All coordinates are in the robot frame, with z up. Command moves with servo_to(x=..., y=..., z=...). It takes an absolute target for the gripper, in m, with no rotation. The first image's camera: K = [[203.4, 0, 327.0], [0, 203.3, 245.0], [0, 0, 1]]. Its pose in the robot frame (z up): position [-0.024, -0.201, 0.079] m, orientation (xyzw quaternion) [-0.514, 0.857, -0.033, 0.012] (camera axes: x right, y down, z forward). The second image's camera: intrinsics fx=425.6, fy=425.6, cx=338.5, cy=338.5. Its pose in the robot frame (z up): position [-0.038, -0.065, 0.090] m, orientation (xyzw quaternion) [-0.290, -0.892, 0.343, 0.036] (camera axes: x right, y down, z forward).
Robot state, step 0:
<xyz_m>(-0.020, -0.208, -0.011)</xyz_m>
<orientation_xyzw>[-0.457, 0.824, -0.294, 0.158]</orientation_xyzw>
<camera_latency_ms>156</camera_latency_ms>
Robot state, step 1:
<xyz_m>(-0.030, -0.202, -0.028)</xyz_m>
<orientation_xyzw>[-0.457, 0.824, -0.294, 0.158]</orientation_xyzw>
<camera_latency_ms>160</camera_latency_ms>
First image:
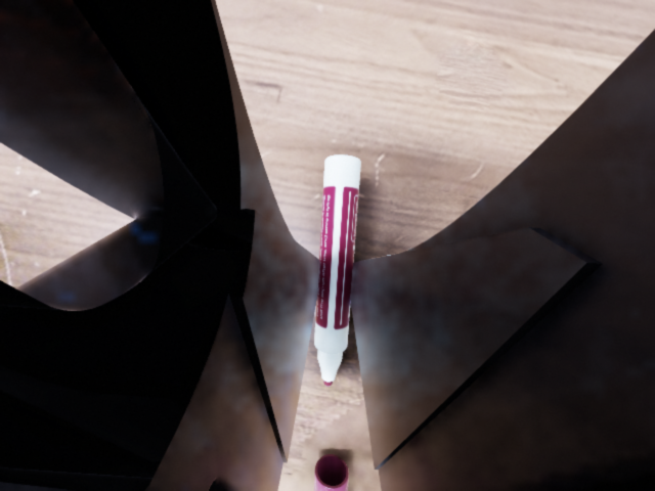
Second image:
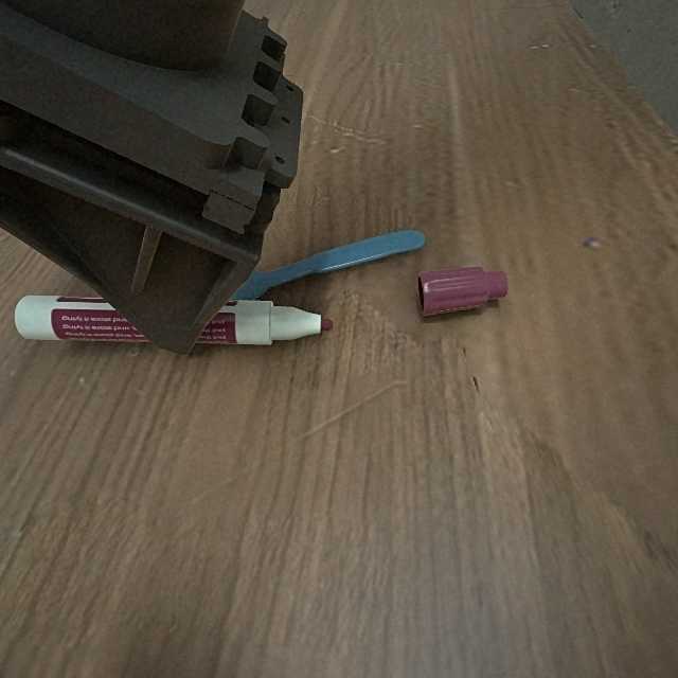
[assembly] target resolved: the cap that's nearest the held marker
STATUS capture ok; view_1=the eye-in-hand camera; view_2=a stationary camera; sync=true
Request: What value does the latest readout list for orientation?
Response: [-0.457, 0.824, -0.294, 0.158]

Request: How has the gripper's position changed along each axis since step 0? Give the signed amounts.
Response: (-0.010, 0.006, -0.017)
